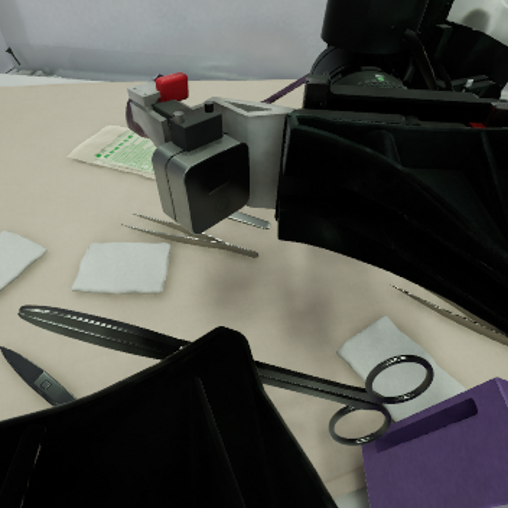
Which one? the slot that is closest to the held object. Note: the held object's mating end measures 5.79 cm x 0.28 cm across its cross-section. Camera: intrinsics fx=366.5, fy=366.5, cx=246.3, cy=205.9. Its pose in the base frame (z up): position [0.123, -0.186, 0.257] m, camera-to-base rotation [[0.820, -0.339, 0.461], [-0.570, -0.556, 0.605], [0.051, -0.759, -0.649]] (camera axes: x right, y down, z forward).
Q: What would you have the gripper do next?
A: Tilt the held object's back end 3.4° away from the camera, pivoting on its leading end. Turn it 17.7° clockwise, as seen from its back end. Move the held object 5.4 mm down in the image. Then guide it straight in.

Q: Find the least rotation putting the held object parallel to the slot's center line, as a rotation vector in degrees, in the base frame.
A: [-2, -1, -3]

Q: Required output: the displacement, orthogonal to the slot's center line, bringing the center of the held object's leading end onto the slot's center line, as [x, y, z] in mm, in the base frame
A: [-3.8, -3.3, -2.1]

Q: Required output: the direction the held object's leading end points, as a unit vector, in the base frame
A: [0.74, -0.52, -0.42]

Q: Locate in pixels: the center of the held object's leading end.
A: [404, 409]

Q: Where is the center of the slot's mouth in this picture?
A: [419, 428]

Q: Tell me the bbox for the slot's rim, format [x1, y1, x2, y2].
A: [374, 396, 479, 453]

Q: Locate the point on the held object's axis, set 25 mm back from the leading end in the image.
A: [360, 398]

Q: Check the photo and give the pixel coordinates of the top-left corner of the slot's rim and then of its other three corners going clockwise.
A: [374, 439], [472, 396], [479, 413], [376, 453]

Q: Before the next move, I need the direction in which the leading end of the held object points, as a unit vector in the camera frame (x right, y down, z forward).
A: [0.88, 0.36, 0.30]

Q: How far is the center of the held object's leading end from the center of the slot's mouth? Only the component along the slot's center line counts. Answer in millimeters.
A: 8.7 mm

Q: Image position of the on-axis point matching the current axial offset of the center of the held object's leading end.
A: [404, 423]

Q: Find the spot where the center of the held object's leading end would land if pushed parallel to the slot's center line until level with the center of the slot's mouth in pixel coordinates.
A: [420, 414]
